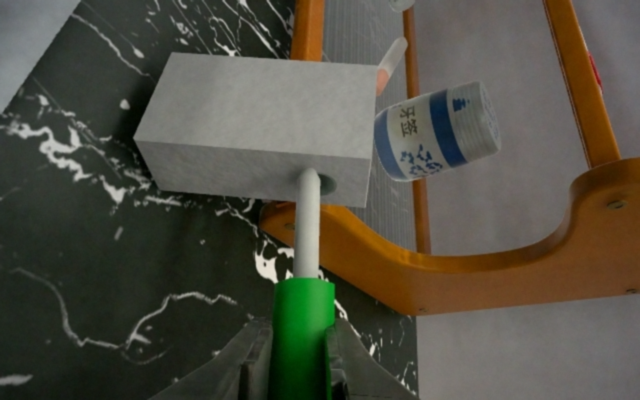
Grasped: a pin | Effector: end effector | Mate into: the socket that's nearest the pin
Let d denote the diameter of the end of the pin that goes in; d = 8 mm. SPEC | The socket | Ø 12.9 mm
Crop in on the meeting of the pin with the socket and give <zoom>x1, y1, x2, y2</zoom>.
<zoom>260, 130, 380, 250</zoom>
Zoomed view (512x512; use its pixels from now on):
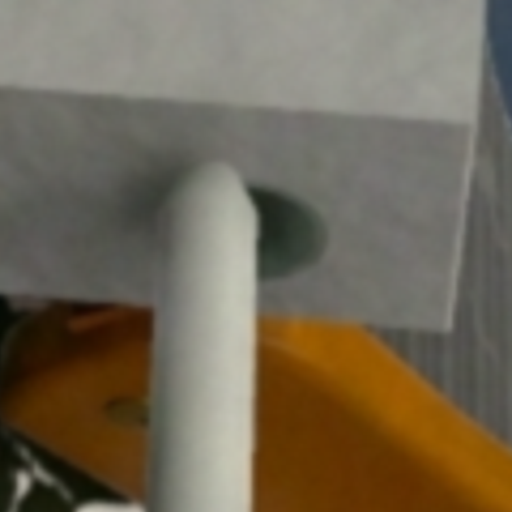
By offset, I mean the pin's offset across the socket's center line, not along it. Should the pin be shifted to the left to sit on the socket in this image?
No
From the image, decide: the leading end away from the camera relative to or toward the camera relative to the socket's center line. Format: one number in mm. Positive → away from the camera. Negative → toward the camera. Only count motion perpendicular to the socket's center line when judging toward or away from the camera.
-8.1
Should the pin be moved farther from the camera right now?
Yes
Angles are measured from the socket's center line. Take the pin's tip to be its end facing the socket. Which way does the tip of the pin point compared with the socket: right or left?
Left
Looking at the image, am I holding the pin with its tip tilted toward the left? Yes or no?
Yes
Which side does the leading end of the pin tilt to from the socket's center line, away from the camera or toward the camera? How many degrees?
Toward, 5 deg
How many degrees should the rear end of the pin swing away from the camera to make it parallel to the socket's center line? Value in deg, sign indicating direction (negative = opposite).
-5
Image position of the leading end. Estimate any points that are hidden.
(209, 173)
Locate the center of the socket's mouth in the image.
(243, 231)
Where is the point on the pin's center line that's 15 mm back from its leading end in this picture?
(204, 334)
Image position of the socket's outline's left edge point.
(169, 220)
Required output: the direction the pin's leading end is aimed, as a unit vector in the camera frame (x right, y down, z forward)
[0.02, -0.88, 0.48]
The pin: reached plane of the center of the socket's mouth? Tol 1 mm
Yes
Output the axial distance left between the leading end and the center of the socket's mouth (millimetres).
0.6 mm
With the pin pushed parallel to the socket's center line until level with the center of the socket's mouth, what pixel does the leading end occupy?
(210, 168)
